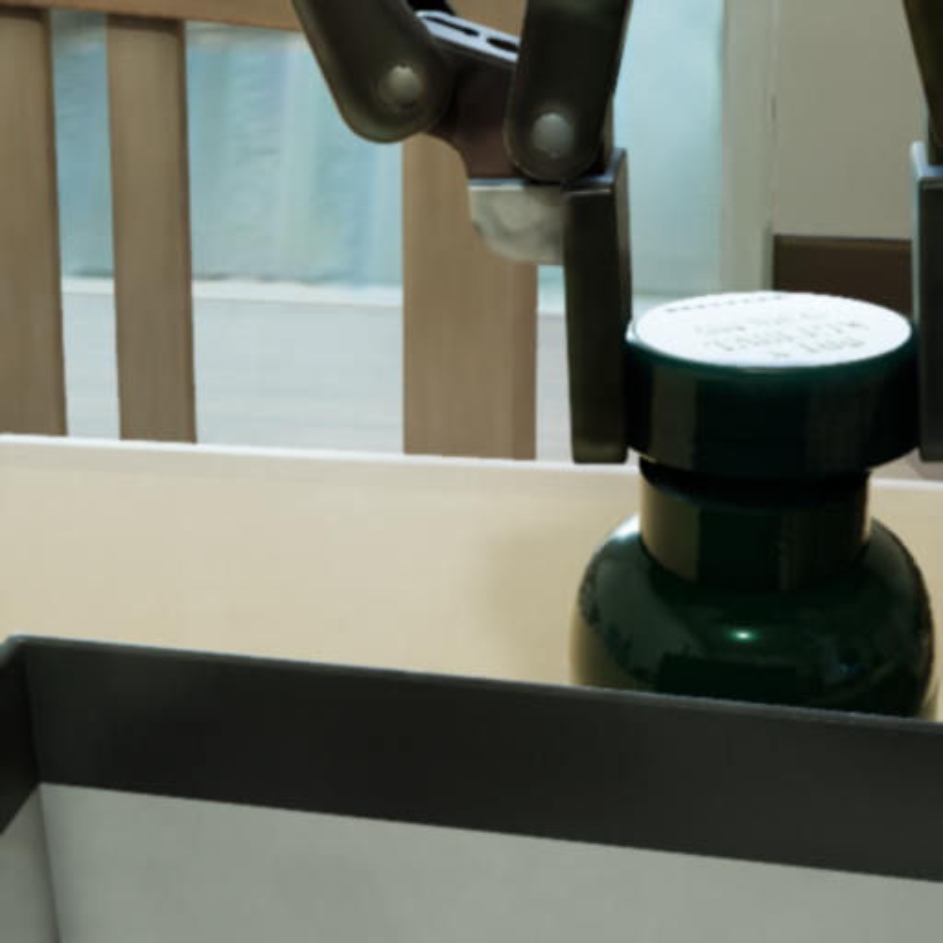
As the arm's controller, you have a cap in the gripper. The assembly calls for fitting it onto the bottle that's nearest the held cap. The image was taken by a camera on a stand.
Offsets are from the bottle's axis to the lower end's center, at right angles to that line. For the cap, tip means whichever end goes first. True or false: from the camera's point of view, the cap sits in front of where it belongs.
False
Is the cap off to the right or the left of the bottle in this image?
The right
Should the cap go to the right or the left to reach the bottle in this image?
The left
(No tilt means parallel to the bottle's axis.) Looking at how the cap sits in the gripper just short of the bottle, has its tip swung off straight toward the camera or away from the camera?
Its tip has swung 7° toward the camera.
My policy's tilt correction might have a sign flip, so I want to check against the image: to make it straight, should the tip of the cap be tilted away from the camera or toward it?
The tip should be tilted away from the camera.
